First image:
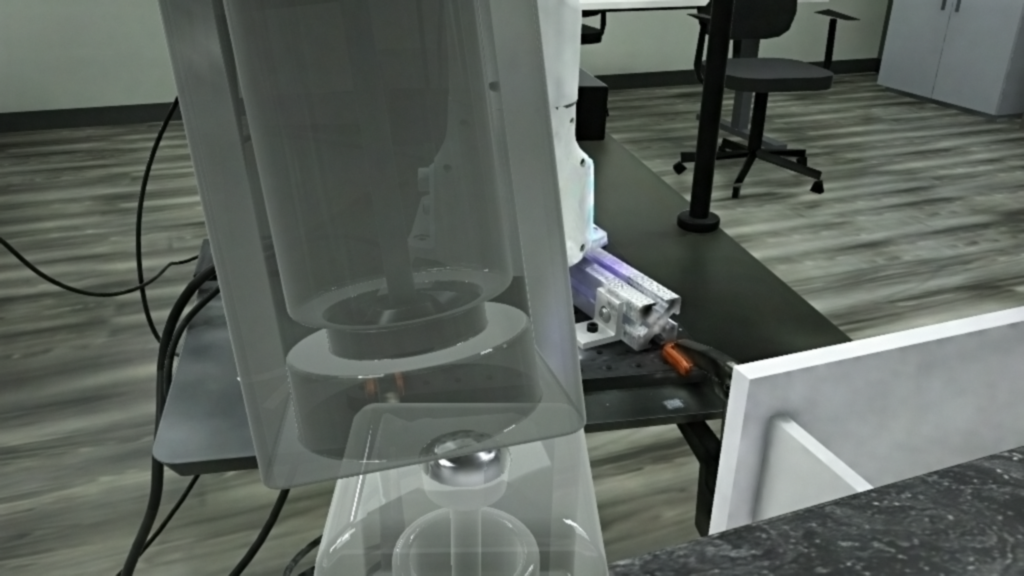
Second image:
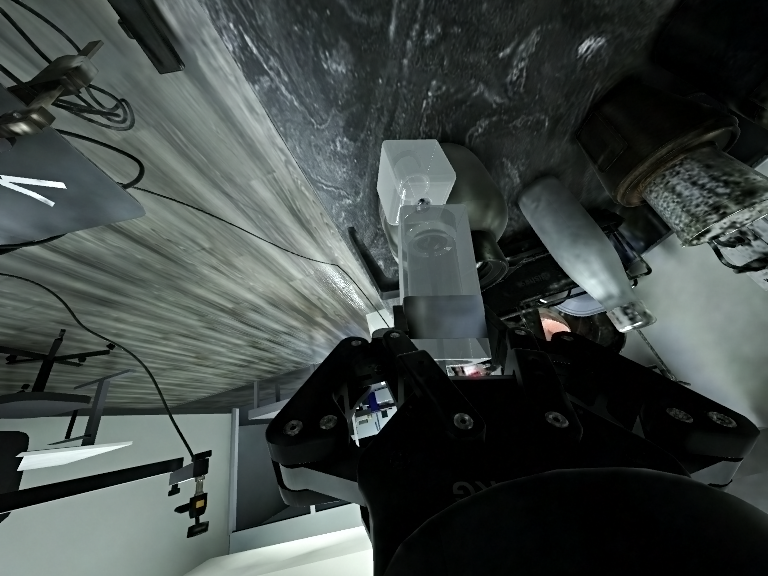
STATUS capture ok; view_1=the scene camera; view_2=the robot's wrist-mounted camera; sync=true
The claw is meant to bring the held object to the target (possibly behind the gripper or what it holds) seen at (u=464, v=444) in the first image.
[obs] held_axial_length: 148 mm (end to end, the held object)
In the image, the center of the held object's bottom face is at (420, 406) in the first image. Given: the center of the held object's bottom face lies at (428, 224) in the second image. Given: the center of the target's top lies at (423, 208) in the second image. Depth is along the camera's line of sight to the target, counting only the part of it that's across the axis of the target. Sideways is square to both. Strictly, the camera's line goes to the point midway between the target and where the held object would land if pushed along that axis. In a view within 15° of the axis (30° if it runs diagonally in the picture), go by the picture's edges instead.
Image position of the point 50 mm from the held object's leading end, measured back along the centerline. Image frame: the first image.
(370, 103)
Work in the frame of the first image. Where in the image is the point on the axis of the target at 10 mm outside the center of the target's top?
(464, 395)
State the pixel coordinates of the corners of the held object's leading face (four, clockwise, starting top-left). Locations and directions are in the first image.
(291, 385), (531, 343), (592, 433), (260, 497)
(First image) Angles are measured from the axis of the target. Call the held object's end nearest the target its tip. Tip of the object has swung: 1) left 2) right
2
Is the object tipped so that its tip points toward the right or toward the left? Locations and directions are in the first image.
Its tip points toward the right.
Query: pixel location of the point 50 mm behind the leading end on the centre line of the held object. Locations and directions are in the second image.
(434, 283)
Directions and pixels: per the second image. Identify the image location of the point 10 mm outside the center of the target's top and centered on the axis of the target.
(427, 218)
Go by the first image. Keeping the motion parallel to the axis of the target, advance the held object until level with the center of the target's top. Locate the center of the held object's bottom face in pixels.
(422, 454)
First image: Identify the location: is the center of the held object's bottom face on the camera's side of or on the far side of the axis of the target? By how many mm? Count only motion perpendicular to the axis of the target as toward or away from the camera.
camera's side, 2.4 mm
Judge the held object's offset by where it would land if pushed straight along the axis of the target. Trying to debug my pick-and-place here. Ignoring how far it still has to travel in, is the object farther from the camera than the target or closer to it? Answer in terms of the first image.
Closer
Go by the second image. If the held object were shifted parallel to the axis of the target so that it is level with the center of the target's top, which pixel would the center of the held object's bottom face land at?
(424, 215)
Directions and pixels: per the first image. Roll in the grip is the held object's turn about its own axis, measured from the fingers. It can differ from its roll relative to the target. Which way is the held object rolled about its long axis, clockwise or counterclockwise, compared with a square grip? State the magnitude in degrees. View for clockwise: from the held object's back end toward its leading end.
clockwise, 1 deg
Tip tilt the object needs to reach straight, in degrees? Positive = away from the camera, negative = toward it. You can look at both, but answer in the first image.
+12°
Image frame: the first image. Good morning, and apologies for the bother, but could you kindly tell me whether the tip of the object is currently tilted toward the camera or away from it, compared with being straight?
Toward
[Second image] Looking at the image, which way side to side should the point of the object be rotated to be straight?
Left
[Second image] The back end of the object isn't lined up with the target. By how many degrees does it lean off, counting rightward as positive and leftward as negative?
-14°
